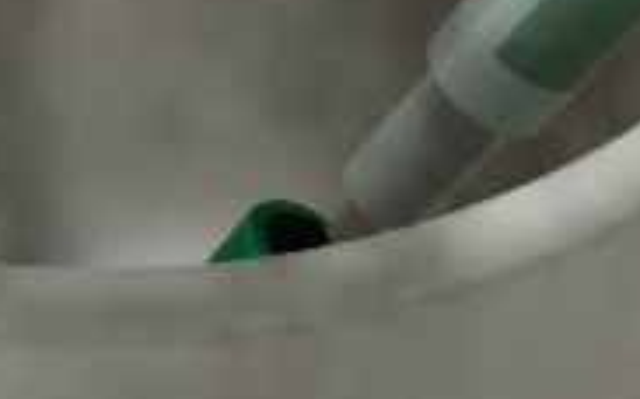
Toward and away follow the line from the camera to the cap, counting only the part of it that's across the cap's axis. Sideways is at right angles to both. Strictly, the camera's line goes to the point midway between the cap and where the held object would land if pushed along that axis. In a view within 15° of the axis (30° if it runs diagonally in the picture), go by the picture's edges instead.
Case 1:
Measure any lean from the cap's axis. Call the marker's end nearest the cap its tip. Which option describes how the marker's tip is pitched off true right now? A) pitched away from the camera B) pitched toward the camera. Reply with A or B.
A

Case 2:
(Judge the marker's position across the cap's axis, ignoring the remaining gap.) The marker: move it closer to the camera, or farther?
Farther

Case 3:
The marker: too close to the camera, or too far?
Too close

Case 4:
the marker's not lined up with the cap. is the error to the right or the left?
to the right

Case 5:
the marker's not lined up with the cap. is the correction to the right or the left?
to the left
